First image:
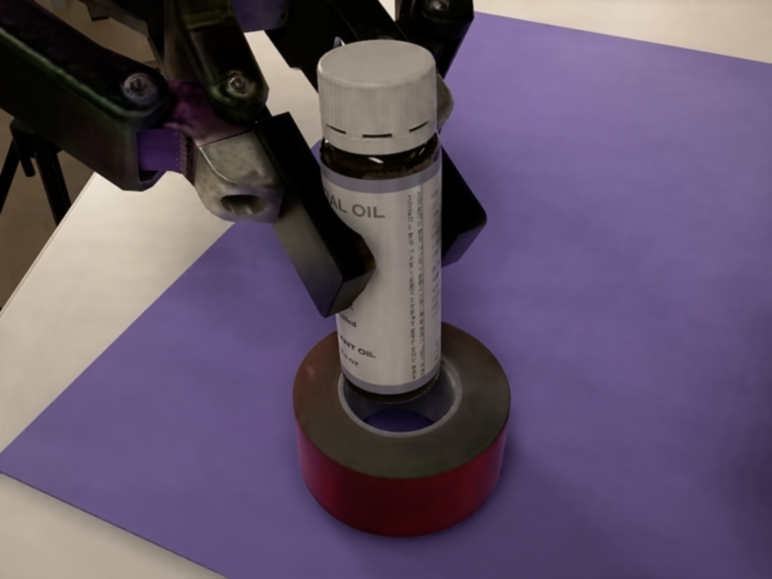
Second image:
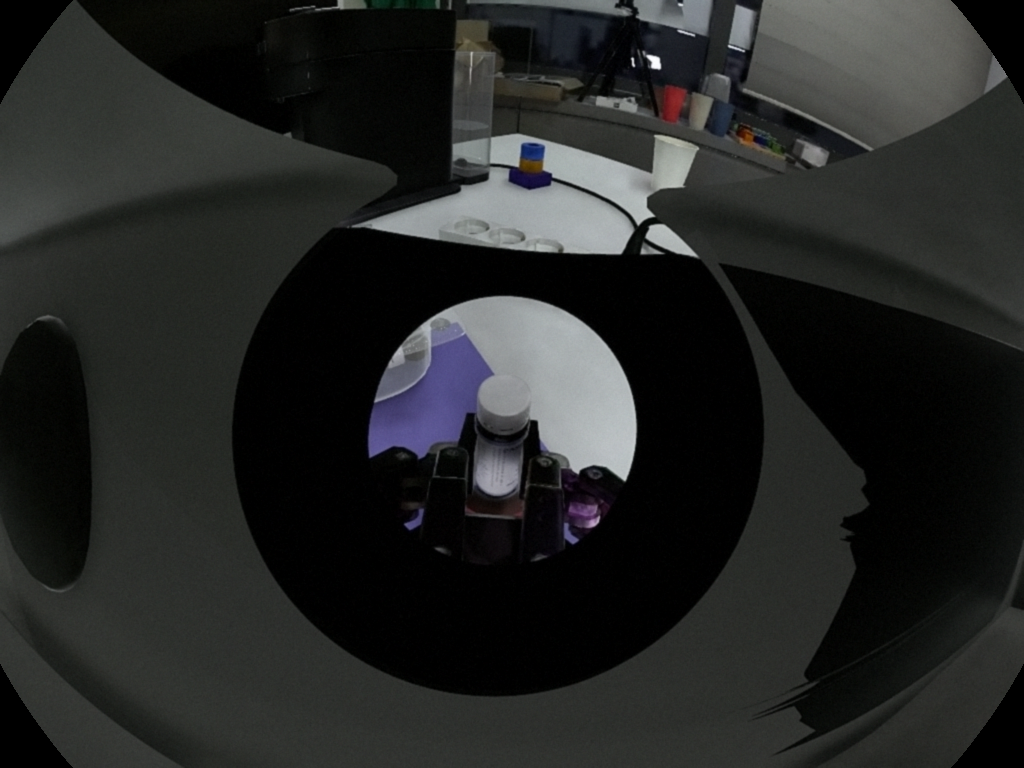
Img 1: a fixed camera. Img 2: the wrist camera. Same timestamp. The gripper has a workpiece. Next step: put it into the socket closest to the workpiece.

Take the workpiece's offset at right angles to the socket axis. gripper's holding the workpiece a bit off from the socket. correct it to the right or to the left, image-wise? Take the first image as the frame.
to the right
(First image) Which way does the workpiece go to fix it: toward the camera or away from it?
Toward the camera, 3 mm.
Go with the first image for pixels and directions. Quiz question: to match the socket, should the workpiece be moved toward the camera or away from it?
Toward it
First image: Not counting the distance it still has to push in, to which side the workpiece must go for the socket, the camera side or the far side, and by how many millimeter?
To the camera side, 3 mm.
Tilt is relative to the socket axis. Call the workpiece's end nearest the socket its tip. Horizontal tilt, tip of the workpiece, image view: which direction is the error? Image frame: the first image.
Right
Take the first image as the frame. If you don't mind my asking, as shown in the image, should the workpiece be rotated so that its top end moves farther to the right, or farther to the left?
Its top end should move 2.4° farther to the right.
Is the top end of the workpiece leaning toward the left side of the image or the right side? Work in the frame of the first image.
Left side
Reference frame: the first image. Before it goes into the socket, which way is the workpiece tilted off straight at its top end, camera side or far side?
Far side
